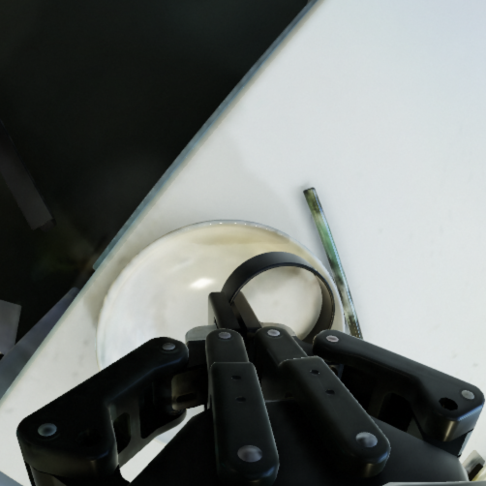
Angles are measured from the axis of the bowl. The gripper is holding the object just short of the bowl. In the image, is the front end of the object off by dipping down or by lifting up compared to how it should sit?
up

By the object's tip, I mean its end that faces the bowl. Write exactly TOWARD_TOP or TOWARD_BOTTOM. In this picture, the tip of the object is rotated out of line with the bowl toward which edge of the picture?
TOWARD_TOP

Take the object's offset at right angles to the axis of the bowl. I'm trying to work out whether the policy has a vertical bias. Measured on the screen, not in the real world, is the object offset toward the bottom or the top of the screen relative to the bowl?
Top

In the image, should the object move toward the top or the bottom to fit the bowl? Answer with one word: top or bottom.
bottom

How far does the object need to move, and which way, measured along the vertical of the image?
35.2 mm toward the bottom

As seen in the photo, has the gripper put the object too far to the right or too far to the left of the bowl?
It has put it too far to the right.

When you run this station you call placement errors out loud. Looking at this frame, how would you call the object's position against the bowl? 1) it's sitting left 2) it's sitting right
2
